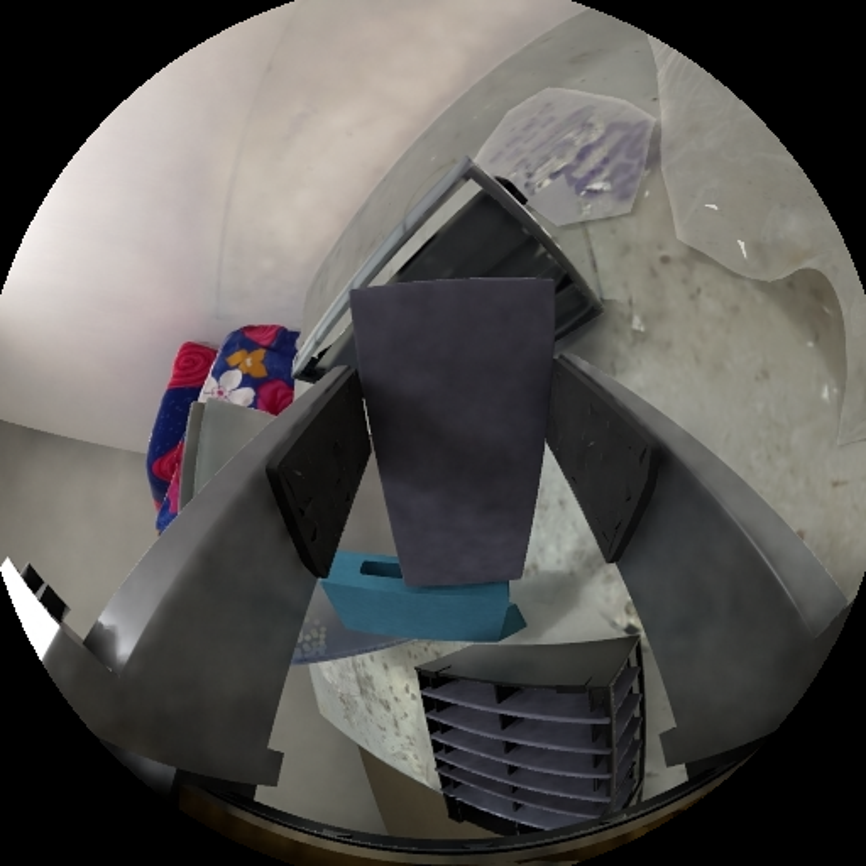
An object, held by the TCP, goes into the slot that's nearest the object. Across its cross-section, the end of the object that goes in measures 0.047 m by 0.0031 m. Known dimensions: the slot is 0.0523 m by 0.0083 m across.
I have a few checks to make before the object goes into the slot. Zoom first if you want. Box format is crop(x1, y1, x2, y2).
crop(280, 150, 790, 660)
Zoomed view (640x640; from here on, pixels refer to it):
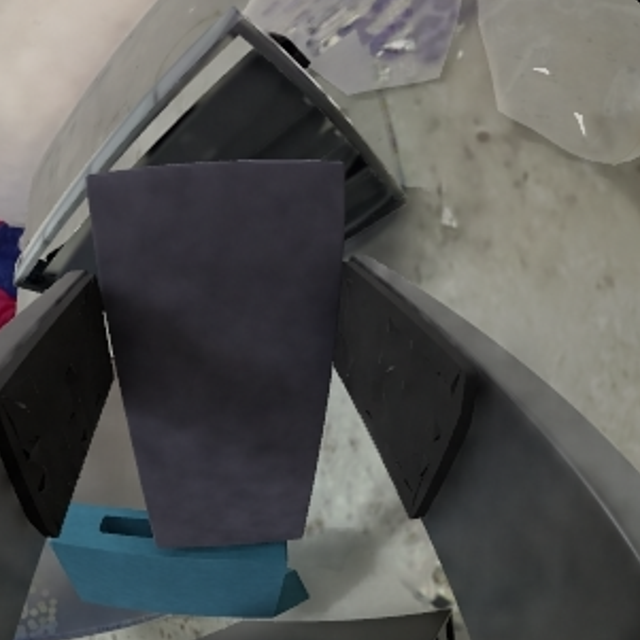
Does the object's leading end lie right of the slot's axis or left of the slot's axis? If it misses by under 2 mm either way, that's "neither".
Right
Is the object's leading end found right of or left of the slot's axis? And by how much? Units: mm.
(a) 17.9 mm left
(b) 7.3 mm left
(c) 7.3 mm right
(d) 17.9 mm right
d
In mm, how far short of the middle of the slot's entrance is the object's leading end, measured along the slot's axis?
3.3 mm
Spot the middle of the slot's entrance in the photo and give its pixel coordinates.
(174, 530)
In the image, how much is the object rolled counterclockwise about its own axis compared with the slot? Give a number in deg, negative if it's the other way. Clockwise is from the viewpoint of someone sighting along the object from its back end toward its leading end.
6
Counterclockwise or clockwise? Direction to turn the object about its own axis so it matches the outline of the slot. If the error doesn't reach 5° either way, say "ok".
Clockwise
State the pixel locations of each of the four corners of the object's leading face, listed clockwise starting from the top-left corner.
(157, 542), (300, 533), (302, 539), (156, 549)
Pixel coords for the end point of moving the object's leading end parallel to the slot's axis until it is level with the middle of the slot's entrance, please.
(229, 548)
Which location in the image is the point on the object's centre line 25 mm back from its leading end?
(229, 493)
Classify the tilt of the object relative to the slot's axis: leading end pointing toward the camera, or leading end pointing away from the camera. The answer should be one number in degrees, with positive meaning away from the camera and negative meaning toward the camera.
1
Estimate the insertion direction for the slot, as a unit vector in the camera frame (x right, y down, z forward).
[0.05, 0.88, 0.48]
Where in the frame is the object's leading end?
(229, 543)
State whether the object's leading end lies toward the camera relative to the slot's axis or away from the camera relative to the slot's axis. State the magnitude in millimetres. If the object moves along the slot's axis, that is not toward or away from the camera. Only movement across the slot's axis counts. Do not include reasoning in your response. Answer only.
9.3 mm toward
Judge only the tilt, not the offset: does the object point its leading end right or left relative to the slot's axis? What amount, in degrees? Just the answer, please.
1° right
